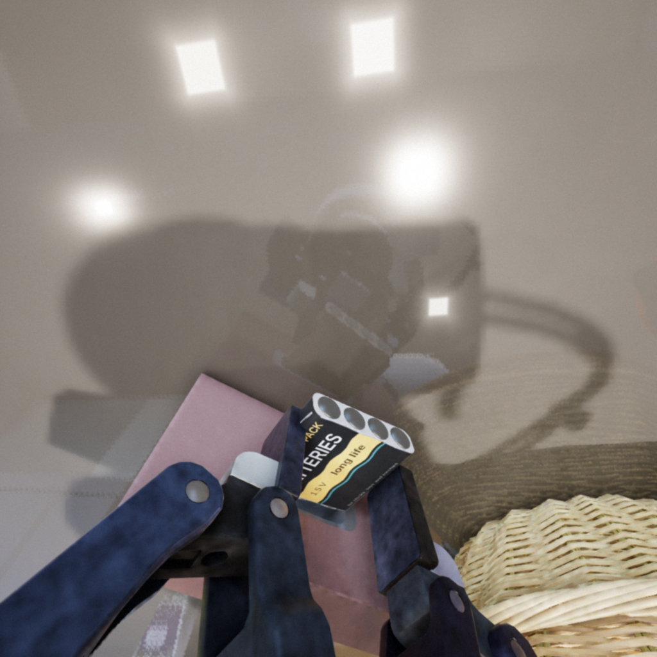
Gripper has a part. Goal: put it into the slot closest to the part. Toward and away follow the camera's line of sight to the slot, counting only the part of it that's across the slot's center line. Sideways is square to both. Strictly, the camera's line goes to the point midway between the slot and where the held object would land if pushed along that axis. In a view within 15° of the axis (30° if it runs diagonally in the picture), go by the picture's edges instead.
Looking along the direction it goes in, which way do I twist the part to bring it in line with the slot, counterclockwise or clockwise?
Twist it 8° clockwise.
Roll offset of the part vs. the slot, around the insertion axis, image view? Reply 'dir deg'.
ccw 8
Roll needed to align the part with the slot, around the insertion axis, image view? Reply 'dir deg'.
cw 8
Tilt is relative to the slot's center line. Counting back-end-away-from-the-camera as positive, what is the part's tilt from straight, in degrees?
2 degrees
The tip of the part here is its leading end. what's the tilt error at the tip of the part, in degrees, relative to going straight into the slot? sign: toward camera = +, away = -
+2°
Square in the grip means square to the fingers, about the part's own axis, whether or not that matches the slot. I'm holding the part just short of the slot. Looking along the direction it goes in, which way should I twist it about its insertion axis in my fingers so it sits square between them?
Clockwise
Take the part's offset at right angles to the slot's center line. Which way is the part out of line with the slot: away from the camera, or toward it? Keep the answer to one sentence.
It is out of line away from the camera.
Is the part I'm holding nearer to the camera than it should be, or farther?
It's farther than it should be.
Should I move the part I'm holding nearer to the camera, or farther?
I should move it nearer.
